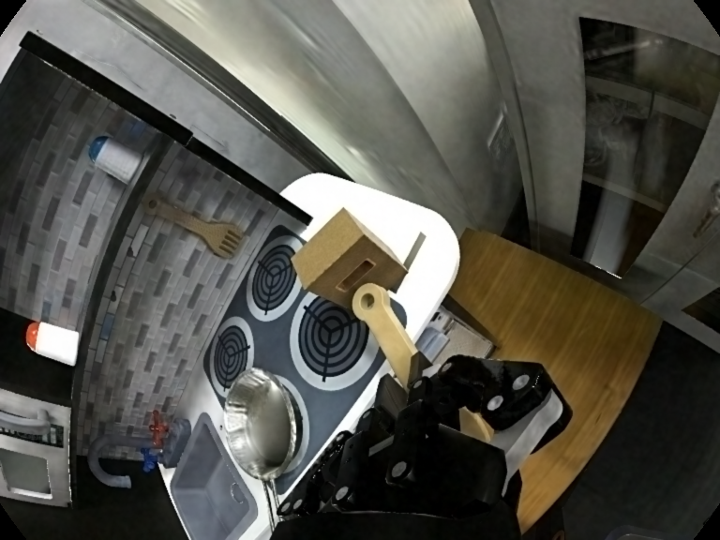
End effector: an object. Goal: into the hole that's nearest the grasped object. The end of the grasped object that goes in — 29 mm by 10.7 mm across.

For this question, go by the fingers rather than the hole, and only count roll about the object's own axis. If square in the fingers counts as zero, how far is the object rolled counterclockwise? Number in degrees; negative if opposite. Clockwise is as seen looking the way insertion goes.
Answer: 4

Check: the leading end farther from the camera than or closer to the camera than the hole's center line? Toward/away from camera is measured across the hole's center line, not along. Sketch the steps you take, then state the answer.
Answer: Leading end at [362, 289], hole at [355, 275]
Gap along the axis ≈ 9.6 mm
Pushed straight in, it lands at [357, 280]
Its miss has a component of 5.0 px farther from the camera
Scale that way ≈ 0.74 px/mm
Offset = 5.0 / 0.74 = 6.8 mm
So: Farther

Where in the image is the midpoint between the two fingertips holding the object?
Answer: [410, 375]

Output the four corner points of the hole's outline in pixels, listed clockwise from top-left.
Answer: [336, 286], [366, 259], [374, 265], [346, 291]

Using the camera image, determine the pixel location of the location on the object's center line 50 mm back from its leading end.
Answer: [392, 340]

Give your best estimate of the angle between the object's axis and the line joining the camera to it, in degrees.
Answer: 55 degrees

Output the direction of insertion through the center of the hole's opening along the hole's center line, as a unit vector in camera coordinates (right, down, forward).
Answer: [-0.44, -0.67, 0.60]

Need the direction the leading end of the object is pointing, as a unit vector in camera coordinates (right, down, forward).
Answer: [-0.42, -0.67, 0.62]
